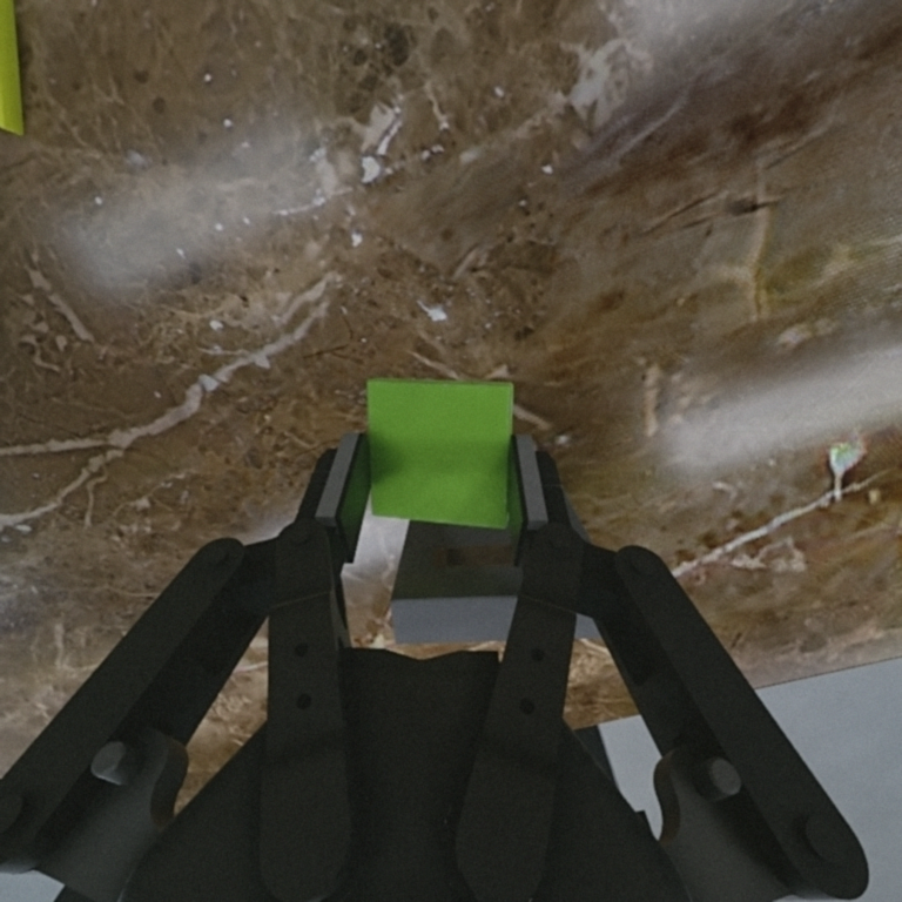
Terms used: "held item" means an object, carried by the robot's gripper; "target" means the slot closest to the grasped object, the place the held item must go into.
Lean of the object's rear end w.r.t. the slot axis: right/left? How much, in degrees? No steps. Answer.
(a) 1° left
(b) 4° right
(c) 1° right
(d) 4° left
b

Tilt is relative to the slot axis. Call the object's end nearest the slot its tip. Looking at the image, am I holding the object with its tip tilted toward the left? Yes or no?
Yes

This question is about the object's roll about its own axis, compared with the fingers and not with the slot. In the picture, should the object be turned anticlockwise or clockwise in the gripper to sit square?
anticlockwise

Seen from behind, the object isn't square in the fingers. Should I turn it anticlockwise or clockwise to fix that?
anticlockwise

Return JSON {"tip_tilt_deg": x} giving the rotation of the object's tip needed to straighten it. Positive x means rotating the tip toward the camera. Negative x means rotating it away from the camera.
{"tip_tilt_deg": -6}

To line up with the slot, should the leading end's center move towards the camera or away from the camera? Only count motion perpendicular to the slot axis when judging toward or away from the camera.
away

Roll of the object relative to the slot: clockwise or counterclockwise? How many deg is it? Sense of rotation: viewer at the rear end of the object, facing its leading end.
10° clockwise

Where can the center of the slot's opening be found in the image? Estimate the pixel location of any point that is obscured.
(508, 554)

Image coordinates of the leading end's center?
(439, 517)

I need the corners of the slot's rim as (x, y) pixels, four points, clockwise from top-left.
(446, 548), (568, 544), (576, 561), (445, 566)

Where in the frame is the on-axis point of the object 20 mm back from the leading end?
(440, 464)

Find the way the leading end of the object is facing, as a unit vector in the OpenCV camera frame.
[-0.01, 0.97, 0.24]

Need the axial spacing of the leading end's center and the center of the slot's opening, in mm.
24.9

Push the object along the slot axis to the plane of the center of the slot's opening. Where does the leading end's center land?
(444, 576)
